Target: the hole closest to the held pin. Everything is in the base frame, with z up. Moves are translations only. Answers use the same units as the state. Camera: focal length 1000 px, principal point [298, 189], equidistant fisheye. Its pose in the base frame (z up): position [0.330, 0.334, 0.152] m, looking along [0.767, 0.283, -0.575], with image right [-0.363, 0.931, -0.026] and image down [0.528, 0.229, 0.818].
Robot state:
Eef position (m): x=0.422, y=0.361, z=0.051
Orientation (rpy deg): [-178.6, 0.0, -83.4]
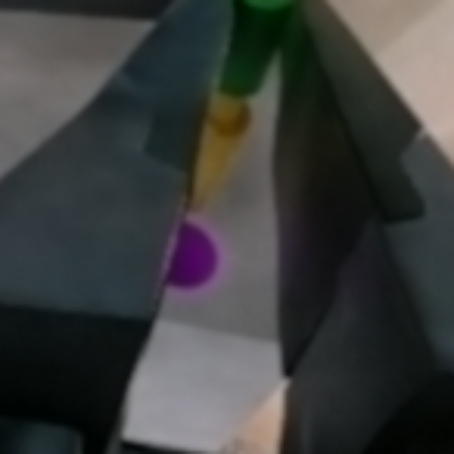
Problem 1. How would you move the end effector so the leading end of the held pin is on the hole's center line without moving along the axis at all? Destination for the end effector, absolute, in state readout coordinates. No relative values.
x=0.422, y=0.360, z=0.060
